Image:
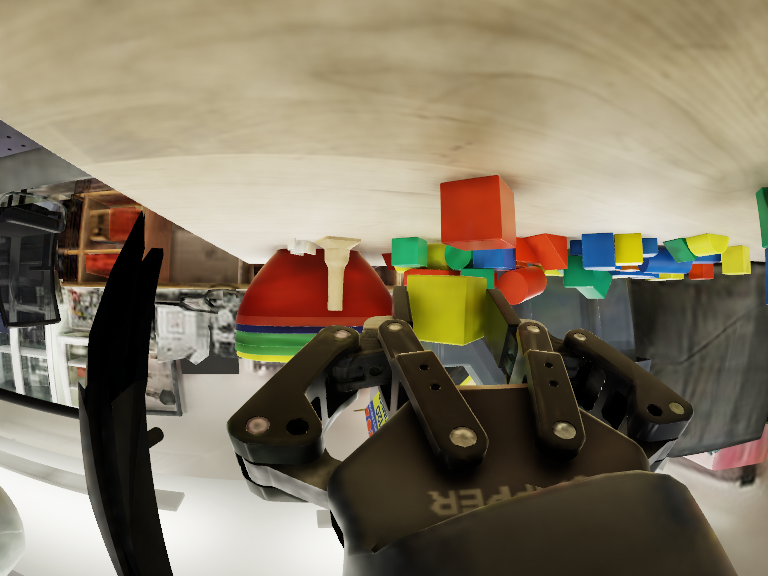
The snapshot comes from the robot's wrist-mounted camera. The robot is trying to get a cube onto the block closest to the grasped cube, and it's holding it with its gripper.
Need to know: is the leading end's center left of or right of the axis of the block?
Left
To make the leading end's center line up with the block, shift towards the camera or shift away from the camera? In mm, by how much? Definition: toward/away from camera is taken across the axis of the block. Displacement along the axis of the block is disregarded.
Unclear from this view: probably between 2.0 mm towards and 12.0 mm away. I'd look again from closer, or from another side.
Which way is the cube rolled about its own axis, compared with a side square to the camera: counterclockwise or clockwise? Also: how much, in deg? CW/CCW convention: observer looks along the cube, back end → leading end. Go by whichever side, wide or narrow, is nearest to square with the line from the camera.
23° counterclockwise
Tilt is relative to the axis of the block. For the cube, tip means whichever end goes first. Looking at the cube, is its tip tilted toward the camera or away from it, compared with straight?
toward
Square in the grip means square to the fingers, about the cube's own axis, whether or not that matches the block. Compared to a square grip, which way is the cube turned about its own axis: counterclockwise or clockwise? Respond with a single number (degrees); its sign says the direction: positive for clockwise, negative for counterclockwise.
-34
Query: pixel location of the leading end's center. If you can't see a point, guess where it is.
(448, 276)
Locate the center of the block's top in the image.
(480, 245)
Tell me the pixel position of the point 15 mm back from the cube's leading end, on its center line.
(447, 308)
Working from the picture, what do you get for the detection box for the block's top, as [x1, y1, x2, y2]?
[440, 239, 517, 251]
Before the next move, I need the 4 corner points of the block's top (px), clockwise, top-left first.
(440, 243), (502, 239), (517, 248), (463, 251)
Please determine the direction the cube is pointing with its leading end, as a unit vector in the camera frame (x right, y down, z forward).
[0.03, -1.00, -0.02]
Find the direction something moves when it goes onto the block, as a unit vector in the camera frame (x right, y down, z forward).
[0.01, -1.00, 0.02]
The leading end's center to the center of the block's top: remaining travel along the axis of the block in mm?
14.9 mm
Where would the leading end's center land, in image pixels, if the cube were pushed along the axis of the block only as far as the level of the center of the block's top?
(448, 244)
